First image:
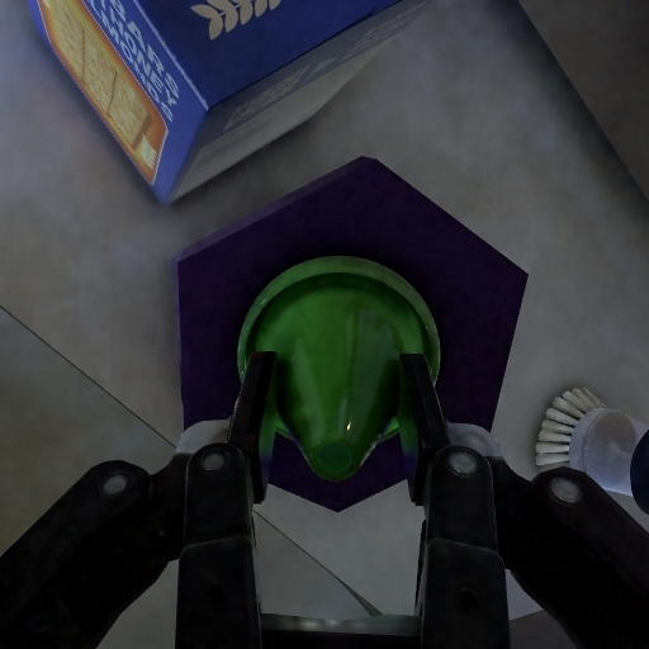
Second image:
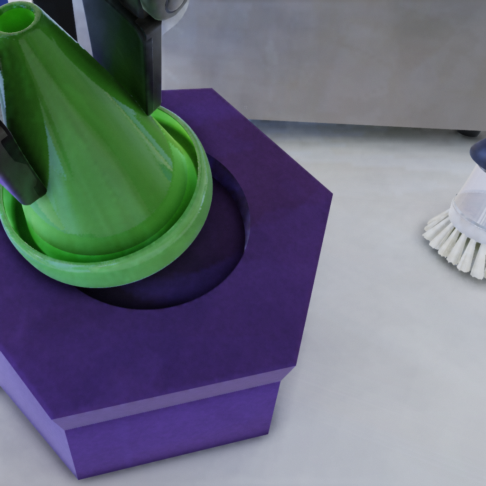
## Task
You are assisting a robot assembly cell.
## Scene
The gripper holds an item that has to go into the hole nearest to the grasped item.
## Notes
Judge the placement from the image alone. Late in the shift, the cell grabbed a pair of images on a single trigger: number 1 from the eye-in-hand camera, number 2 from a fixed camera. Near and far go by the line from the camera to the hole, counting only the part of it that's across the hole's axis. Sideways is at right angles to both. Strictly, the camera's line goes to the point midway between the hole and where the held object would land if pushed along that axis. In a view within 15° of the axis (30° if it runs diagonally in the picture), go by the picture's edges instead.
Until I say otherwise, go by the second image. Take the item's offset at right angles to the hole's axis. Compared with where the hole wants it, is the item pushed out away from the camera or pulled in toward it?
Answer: Pushed out
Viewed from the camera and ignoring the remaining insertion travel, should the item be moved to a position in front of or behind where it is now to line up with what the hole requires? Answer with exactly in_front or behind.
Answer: in_front
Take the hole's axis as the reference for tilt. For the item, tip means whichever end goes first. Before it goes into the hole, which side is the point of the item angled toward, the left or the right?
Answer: It's angled toward the right.
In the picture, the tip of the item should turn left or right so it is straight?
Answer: left
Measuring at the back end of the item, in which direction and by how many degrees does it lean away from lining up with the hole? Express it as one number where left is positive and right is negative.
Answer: +12°
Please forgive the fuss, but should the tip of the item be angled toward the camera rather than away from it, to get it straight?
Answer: Yes
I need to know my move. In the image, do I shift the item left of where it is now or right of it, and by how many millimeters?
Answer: Right of it, 12.4 mm
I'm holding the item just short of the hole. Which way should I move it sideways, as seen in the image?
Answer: Right.
